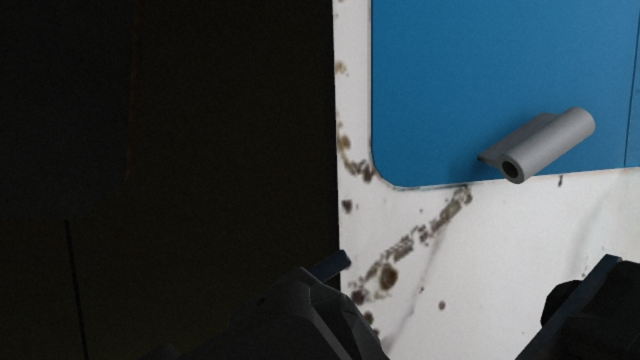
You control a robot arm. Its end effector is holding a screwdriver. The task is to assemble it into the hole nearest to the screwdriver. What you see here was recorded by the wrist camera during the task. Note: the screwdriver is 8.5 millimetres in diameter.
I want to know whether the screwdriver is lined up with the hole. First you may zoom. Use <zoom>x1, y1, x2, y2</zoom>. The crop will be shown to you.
<zoom>200, 10, 550, 360</zoom>
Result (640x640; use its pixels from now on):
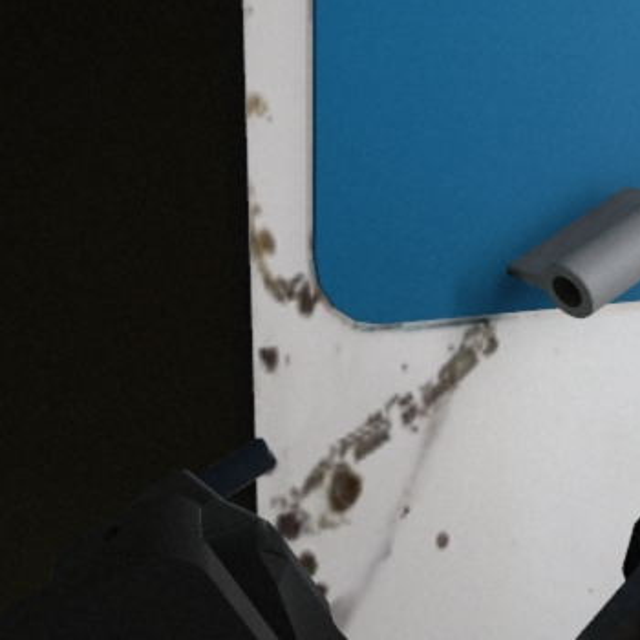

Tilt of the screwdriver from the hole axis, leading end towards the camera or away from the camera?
towards

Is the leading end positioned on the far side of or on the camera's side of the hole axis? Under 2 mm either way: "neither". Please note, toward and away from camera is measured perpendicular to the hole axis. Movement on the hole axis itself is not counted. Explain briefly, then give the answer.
Leading end at [269, 449], hole at [566, 291]
Gap along the axis ≈ 89.0 mm
Pushed straight in, it lands at [537, 268]
Its miss has a component of 8.2 px away from the camera
Scale that way ≈ 2.08 px/mm
Offset = 8.2 / 2.08 = 3.9 mm
=> far side
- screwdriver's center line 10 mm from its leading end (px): [236, 471]
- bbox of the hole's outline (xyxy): [552, 276, 581, 307]
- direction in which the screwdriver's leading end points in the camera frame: [0.84, -0.54, -0.01]
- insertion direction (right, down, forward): [0.83, -0.52, 0.20]
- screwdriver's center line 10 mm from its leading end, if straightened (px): [236, 471]
